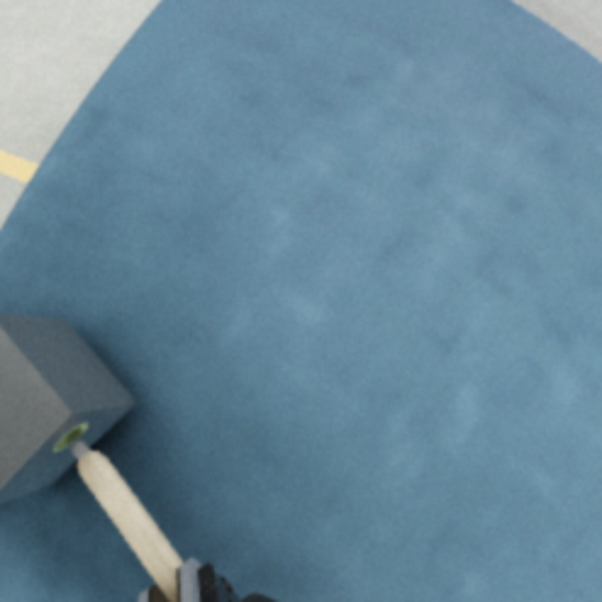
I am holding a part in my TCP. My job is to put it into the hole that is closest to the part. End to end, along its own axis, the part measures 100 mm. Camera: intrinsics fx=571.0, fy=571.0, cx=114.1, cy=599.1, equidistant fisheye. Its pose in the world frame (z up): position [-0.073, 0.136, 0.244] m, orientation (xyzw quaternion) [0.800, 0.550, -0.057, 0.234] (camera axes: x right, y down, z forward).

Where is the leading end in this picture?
(76, 443)

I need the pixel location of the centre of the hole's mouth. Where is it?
(71, 437)

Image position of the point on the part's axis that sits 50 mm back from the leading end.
(150, 546)

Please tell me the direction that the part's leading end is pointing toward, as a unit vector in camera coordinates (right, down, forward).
[-0.58, -0.82, 0.04]

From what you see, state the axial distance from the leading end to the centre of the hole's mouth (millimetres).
3 mm

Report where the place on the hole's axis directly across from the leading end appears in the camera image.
(75, 442)

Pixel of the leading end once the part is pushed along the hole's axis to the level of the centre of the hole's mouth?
(71, 438)

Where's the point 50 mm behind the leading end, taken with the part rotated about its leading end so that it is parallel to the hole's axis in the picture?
(155, 543)

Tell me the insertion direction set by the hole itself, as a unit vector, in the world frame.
[-0.96, -0.29, 0.00]

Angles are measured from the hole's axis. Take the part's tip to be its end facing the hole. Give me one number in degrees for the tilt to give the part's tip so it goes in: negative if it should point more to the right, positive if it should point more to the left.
+2°

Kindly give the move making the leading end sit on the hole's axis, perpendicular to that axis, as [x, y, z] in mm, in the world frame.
[-0.2, 0.7, 1.8]

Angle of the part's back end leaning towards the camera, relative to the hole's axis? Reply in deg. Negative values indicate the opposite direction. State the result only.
4

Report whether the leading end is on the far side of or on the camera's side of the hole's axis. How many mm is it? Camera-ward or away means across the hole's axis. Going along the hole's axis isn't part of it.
Can't tell exactly from this view: somewhere between 3 mm to the camera's side and 14 mm to the far side. A closer look or another angle would help.

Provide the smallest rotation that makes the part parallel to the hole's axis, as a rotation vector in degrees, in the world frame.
[-1, 5, 1]

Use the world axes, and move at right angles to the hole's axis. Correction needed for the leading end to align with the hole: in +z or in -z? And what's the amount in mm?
Can't tell exactly from this view: somewhere between 3 mm -z and 7 mm +z. A closer look or another angle would help.
